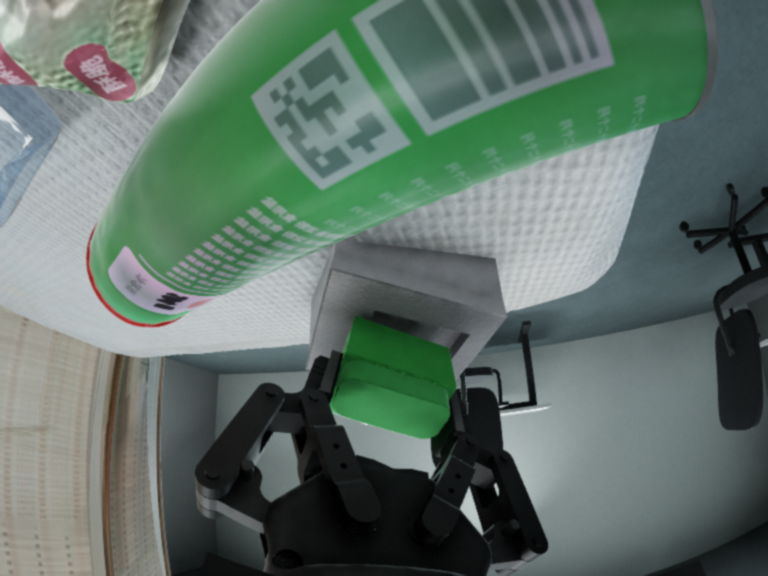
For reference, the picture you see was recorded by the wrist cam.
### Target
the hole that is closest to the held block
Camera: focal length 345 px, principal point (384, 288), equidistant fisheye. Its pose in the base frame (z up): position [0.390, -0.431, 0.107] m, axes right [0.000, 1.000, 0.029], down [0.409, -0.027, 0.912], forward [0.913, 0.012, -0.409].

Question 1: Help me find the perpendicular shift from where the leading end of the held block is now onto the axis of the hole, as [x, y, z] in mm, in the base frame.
[-0.7, 13.0, 0.9]
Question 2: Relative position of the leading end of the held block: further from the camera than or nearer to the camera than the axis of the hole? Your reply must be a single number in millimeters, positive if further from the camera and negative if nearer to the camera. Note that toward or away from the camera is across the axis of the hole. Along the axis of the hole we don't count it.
0
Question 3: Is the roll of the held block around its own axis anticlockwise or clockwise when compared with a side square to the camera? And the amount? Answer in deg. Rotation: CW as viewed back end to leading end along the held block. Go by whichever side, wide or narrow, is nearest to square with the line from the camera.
Clockwise, 17°
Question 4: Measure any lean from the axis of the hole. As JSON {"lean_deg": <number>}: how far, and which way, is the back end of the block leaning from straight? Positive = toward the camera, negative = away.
{"lean_deg": 18}
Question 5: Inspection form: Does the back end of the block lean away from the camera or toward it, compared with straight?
The back end leans 18° toward the camera.
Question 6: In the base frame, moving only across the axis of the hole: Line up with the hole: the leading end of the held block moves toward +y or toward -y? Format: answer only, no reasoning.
+y
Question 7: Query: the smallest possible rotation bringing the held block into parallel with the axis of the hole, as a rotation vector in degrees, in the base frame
[0, 18, 2]
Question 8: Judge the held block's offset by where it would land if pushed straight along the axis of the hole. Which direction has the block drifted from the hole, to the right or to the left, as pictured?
It has drifted to the left.
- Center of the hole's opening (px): (407, 351)
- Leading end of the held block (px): (386, 368)
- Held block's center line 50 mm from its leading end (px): (381, 425)
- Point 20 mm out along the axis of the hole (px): (406, 376)
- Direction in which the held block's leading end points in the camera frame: [0.05, -0.40, 0.92]
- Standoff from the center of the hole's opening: 14 mm
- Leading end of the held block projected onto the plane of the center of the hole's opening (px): (387, 351)
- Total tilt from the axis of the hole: 18°
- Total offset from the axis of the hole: 13 mm
